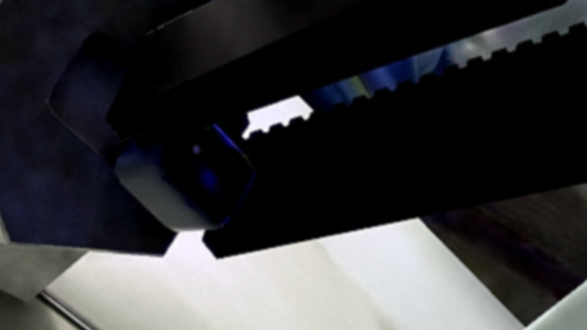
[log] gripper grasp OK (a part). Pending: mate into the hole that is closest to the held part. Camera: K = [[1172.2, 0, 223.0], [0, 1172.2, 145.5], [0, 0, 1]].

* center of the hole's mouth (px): [110, 100]
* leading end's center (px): [161, 174]
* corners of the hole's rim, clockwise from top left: [96, 22], [177, 98], [123, 176], [38, 102]
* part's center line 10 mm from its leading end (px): [195, 169]
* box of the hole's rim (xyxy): [38, 22, 177, 176]
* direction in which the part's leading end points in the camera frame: [-0.59, 0.10, 0.80]
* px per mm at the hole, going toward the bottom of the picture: 5.7
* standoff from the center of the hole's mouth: 14 mm
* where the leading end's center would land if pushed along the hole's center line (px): [120, 168]
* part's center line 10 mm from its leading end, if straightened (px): [193, 179]
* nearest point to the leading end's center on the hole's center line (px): [150, 102]
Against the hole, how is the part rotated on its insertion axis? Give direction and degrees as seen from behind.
Clockwise 5°
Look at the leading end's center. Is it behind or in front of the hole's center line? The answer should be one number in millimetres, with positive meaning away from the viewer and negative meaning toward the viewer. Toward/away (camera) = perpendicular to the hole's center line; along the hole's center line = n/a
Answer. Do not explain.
3
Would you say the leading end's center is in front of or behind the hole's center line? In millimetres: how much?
3 mm behind
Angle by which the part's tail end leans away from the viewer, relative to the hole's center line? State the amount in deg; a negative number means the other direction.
2
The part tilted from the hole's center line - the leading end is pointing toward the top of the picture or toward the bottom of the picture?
down
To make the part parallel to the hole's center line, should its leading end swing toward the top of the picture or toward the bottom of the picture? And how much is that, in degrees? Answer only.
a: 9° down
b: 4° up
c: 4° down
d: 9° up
d
